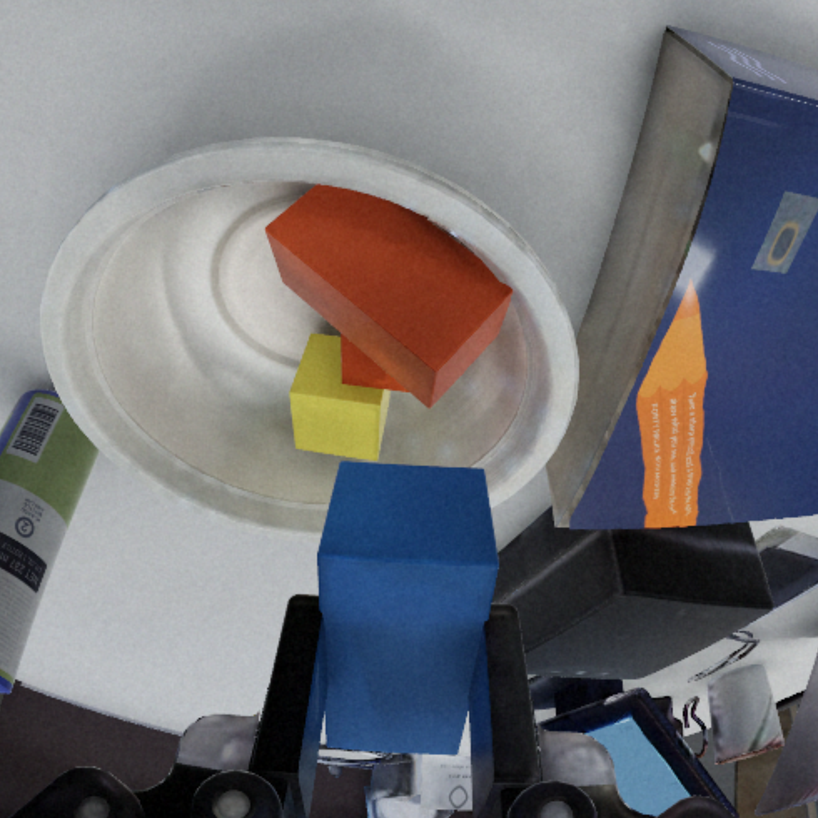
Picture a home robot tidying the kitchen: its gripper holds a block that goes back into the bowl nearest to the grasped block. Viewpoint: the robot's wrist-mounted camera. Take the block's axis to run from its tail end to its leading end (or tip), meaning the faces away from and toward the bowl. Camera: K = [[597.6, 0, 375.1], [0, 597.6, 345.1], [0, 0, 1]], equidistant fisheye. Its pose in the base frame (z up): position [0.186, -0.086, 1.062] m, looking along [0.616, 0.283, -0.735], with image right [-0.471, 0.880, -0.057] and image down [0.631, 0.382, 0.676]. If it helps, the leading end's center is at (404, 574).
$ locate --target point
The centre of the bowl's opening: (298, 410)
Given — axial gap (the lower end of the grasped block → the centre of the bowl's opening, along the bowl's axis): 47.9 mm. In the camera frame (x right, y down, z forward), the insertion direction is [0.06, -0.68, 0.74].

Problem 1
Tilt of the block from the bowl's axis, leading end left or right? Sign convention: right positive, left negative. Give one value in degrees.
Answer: 3.4
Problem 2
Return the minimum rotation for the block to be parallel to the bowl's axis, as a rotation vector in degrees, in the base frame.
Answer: [-12, 19, 0]
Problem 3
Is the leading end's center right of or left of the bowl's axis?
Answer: Right
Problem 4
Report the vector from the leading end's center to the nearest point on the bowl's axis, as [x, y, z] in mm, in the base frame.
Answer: [14.2, -27.5, 0.0]
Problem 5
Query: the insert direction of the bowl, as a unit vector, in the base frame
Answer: [0.00, 0.00, -1.00]
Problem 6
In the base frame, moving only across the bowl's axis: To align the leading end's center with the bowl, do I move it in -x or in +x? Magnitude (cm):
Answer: +x, 1.42 cm
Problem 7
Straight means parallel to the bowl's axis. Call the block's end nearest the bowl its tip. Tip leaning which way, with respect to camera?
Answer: Away from the camera.
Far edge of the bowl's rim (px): (298, 532)
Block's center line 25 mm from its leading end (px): (400, 657)
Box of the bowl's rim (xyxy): [64, 182, 552, 534]
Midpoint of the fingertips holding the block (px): (402, 629)
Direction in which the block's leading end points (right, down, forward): [0.07, -0.34, 0.94]
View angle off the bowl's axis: 49.9°
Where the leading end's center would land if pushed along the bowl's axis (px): (409, 416)
